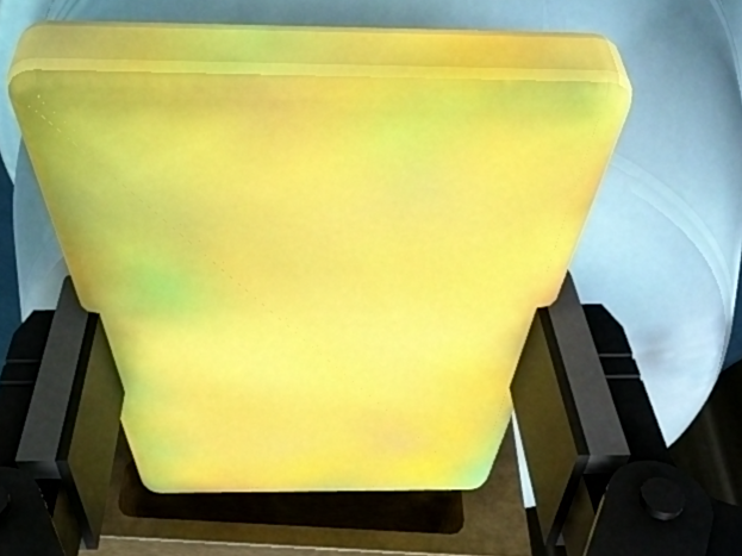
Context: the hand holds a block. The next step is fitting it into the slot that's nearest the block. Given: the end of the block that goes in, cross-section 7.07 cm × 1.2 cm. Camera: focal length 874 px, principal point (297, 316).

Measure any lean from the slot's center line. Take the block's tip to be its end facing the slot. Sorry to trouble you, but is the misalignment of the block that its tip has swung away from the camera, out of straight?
Yes

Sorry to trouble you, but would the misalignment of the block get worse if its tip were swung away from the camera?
Yes

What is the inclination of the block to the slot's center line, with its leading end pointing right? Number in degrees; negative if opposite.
+3

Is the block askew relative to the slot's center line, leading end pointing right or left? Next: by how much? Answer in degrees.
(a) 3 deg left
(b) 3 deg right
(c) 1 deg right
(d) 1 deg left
b

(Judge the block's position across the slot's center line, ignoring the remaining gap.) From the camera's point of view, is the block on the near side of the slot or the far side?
The far side.

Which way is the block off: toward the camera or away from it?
Away from the camera, 4.1 mm.

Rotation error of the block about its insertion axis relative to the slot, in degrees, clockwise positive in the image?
-2
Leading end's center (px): (313, 469)
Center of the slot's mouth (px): (292, 495)
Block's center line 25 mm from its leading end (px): (314, 408)
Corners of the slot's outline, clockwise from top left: (125, 457), (460, 476), (465, 535), (115, 516)
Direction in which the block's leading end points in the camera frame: [0.00, 0.60, 0.80]
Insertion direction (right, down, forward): [-0.06, 0.62, 0.79]
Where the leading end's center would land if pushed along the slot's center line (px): (311, 480)
